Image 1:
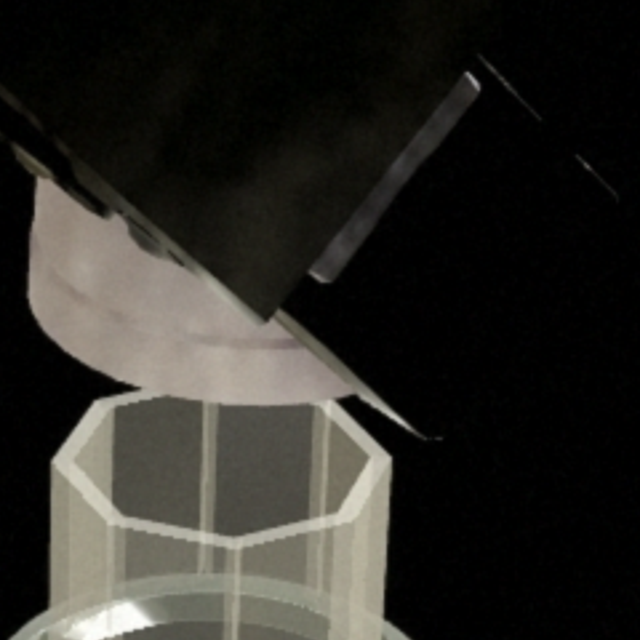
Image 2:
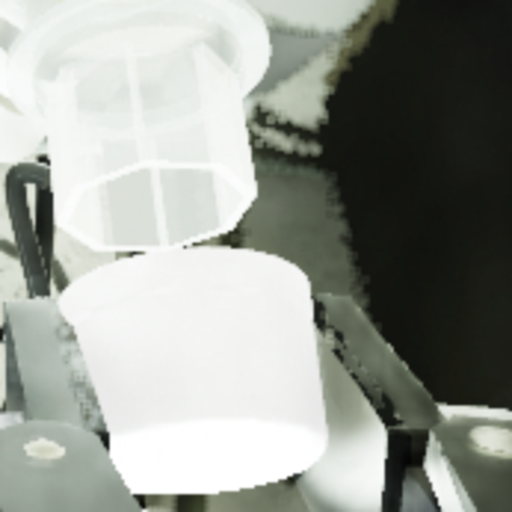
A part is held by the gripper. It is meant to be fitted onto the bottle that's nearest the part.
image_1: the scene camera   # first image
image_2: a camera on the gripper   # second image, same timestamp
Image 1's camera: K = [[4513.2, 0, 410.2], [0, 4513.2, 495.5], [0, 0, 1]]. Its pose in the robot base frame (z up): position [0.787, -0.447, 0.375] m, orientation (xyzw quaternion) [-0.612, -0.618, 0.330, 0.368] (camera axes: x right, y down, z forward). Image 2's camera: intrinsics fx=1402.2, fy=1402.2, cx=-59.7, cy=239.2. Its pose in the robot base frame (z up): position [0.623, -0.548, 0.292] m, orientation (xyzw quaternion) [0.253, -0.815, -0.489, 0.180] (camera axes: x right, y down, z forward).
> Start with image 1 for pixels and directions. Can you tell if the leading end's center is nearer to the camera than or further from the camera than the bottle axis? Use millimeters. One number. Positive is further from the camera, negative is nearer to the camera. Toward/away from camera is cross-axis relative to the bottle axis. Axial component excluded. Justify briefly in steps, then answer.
Image 1: leading end at [236, 303], bottle at [222, 458]
Image 2: leading end at [181, 299], bottle at [155, 209]
Let g be the gap along the axis, d the offset away from image 1's camera, and s the offset to the right in image 1
s ≈ 0.6 mm
In image 1 it looks 10.9 mm out along the axis: 0.86 g + 0.51 d = 10.9
In image 2 it looks 1.7 mm across the axis (right is positive): 0.68 d - 0.74 s = 1.7
Solving: g = 10.8 mm, d = 3.2 mm
Answer: 3.2
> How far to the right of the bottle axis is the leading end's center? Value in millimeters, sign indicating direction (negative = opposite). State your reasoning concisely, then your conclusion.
Leading end at [236, 303], bottle at [222, 458]
Gap along the axis ≈ 10.8 mm
Pushed straight on, it lands at [232, 436]
Its miss has a component of 8.5 px to the right
Scale that way ≈ 14.14 px/mm
Offset = 8.5 / 14.14 = 0.6 mm
Answer: 0.6
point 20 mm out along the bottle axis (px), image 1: [231, 206]
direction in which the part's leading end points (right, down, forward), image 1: [-0.09, 0.86, 0.51]
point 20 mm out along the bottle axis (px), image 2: [175, 365]
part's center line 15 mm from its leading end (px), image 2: [194, 421]
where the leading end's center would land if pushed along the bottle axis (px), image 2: [170, 218]
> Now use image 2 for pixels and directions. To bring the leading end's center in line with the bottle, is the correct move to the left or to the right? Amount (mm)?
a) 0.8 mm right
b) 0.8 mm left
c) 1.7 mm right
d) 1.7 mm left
d
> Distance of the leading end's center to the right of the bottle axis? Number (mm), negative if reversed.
1.7
